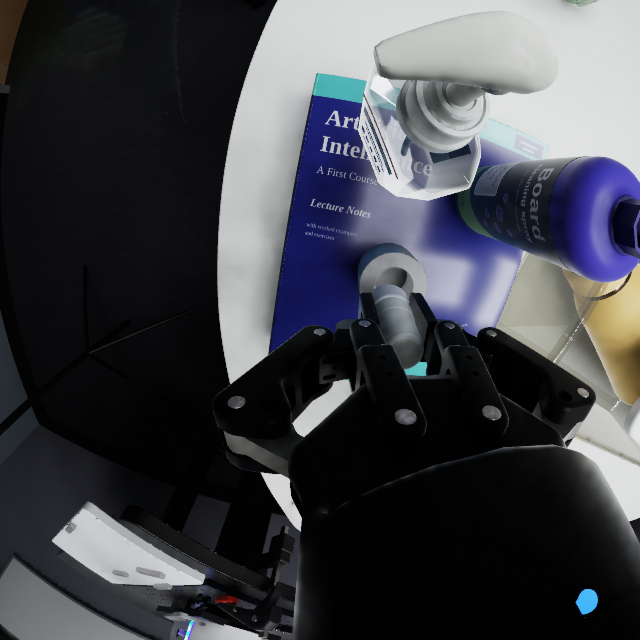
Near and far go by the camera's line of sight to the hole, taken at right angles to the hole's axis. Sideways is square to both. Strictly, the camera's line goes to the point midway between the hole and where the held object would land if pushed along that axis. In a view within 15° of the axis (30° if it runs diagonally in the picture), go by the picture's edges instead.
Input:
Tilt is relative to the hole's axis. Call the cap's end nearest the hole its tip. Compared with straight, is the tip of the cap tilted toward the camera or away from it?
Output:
The tip is tilted 5° toward the camera.
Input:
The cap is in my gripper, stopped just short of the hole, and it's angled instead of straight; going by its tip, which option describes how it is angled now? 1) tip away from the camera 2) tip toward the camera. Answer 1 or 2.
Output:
2
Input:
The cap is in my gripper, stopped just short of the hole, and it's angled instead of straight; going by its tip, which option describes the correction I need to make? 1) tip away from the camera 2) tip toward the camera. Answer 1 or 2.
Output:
1
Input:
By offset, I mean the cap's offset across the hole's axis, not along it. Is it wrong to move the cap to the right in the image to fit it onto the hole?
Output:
No
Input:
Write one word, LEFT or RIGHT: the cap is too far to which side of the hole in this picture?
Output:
LEFT
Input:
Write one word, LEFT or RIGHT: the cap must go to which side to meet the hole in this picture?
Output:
RIGHT
